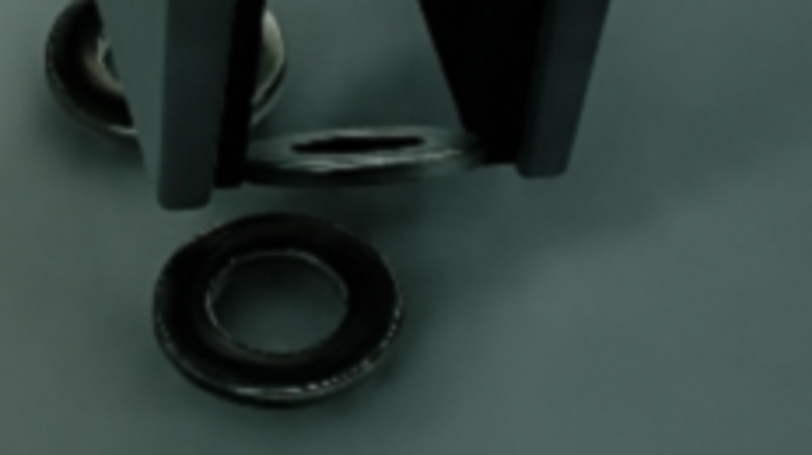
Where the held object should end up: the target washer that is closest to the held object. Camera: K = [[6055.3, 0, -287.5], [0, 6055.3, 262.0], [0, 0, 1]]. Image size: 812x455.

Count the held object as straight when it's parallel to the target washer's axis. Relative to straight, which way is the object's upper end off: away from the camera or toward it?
Its upper end is off away from the camera.
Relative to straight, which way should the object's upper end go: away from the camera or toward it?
Its upper end should go toward the camera.
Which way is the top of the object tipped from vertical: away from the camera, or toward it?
away
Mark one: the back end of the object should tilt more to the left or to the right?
right
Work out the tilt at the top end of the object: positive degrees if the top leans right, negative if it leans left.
-5°
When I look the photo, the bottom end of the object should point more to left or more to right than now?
left
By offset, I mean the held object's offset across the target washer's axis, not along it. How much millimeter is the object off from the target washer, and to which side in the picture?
6.0 mm to the right
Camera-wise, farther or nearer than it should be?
Farther
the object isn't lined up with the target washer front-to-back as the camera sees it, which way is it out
back, away from the camera
